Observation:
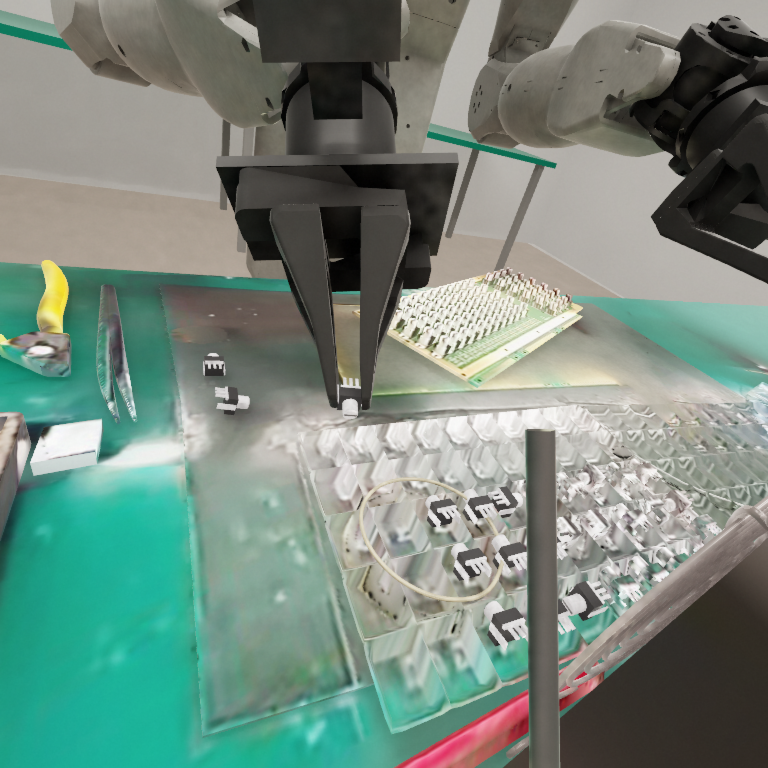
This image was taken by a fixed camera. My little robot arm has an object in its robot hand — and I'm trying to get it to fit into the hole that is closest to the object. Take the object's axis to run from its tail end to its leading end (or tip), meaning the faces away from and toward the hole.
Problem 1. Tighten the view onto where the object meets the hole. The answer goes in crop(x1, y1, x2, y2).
crop(240, 380, 380, 520)
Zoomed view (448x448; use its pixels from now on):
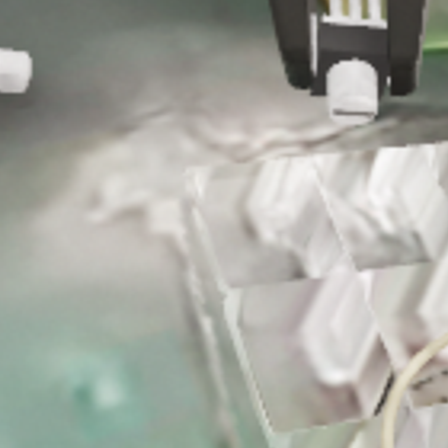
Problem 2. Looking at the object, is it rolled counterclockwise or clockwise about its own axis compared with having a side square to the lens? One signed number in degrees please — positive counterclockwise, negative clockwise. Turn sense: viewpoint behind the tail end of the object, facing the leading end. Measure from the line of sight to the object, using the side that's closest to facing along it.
13
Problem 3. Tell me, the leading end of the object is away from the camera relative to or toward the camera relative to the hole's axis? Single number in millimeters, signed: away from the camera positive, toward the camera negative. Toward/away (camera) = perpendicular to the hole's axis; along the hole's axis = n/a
1.8
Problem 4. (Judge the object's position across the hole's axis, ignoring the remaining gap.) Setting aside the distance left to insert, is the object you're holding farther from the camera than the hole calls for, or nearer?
Farther
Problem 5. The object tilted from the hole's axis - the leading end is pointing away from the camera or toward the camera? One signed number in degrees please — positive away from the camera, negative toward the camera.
13
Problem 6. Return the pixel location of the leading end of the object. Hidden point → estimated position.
(345, 84)
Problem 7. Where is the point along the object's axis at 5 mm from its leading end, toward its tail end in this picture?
(351, 61)
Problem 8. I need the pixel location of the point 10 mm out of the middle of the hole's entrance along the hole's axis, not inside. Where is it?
(278, 168)
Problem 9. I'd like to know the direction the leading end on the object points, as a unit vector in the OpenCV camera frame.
[-0.22, 0.66, 0.72]
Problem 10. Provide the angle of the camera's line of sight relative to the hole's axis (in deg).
47
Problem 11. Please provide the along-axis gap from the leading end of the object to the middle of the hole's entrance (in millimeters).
25.3
